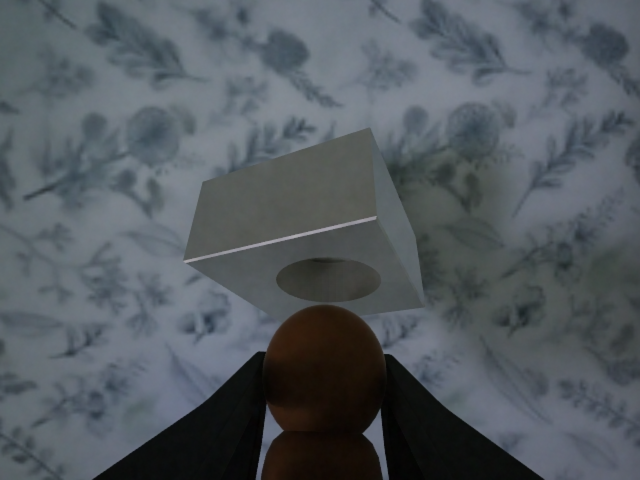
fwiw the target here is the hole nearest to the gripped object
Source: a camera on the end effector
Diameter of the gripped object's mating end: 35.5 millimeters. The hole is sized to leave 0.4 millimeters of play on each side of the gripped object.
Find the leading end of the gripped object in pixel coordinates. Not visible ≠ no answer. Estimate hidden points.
(325, 307)
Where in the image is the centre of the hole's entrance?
(328, 282)
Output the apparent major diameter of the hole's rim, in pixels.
105
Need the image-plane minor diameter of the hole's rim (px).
45
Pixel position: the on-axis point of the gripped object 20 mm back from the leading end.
(324, 373)
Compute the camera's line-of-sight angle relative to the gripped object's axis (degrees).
72
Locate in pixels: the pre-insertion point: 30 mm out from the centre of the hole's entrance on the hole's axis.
(327, 372)
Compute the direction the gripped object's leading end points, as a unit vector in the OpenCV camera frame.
[0.03, -0.88, 0.48]
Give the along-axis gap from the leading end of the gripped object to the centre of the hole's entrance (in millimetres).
11.4
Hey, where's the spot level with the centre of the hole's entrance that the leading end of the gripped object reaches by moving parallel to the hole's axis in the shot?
(326, 274)
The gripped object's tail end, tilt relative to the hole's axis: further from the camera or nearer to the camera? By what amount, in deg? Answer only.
3° further
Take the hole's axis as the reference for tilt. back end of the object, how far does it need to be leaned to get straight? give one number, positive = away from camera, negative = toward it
-3°
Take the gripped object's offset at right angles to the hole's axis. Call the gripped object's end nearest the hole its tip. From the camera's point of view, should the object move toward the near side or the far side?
Toward the far side.
